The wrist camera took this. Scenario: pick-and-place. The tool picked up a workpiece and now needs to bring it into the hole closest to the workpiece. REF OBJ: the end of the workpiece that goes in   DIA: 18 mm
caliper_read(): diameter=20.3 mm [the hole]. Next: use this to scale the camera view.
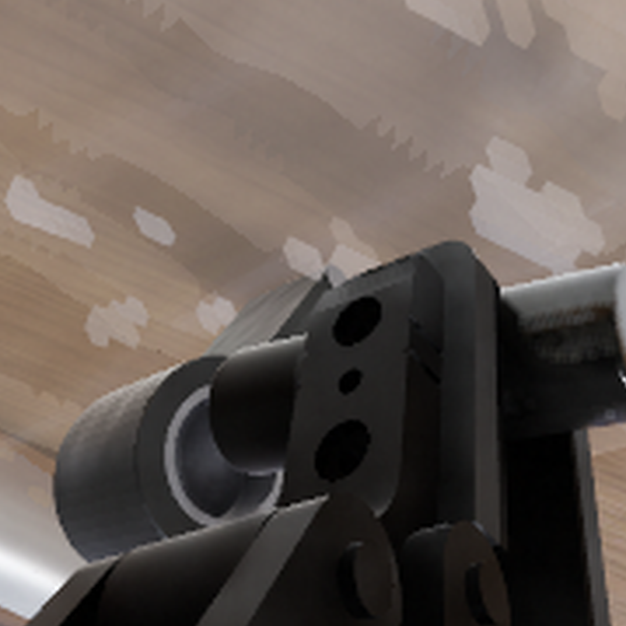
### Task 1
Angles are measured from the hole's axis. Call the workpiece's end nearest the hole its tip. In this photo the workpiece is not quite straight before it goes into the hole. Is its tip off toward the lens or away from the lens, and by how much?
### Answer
Toward the lens, 13.8°
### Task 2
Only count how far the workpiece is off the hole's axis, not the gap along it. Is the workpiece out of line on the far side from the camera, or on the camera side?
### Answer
On the camera side, 9 mm.
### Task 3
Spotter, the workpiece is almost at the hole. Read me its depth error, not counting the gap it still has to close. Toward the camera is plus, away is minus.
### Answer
+9 mm
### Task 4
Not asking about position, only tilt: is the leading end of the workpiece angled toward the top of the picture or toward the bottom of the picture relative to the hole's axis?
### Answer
Up
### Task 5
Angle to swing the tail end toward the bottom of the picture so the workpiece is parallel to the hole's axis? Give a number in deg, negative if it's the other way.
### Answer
-5.0
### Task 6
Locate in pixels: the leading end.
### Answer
(247, 411)
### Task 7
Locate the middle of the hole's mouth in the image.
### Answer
(229, 454)
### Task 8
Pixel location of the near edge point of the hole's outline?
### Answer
(176, 471)
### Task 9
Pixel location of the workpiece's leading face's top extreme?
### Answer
(237, 350)
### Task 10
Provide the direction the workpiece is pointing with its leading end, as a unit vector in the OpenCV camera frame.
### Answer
[-0.84, 0.28, 0.46]
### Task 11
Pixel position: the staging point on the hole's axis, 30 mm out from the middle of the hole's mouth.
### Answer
(342, 423)
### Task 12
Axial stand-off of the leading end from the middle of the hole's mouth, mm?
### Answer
20 mm
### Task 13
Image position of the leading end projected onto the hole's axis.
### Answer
(301, 434)
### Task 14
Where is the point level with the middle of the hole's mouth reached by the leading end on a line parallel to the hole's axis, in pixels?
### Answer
(177, 433)
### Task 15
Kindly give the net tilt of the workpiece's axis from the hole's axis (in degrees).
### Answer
14.6 deg
